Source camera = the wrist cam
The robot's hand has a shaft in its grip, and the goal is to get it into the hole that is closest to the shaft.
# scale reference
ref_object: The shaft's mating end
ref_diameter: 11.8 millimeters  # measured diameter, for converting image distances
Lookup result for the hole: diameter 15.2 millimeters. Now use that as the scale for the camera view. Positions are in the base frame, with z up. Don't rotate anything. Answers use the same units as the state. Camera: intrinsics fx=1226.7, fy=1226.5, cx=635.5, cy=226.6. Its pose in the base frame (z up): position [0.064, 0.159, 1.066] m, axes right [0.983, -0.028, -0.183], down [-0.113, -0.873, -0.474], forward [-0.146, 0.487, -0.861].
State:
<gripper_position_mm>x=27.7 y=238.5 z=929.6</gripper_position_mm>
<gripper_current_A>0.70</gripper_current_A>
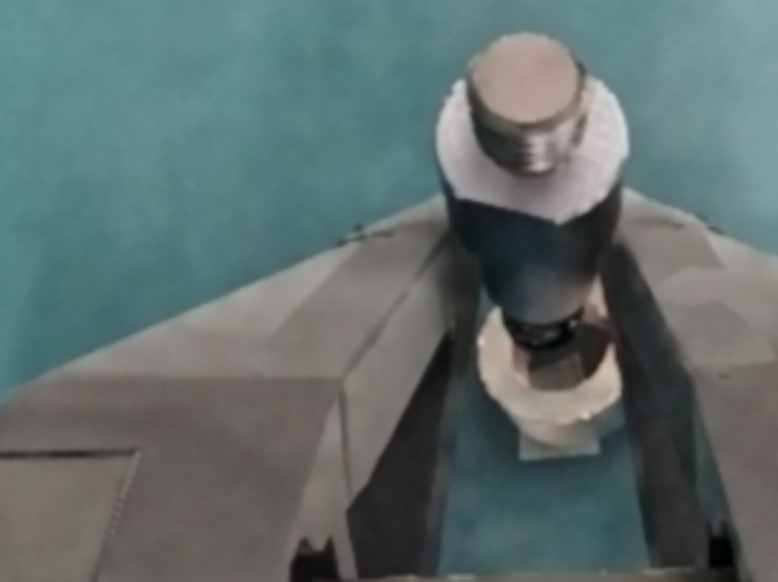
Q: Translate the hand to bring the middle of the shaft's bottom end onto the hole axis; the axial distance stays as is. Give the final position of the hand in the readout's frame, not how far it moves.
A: x=28.0 y=238.3 z=929.6
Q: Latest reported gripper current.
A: 0.70 A
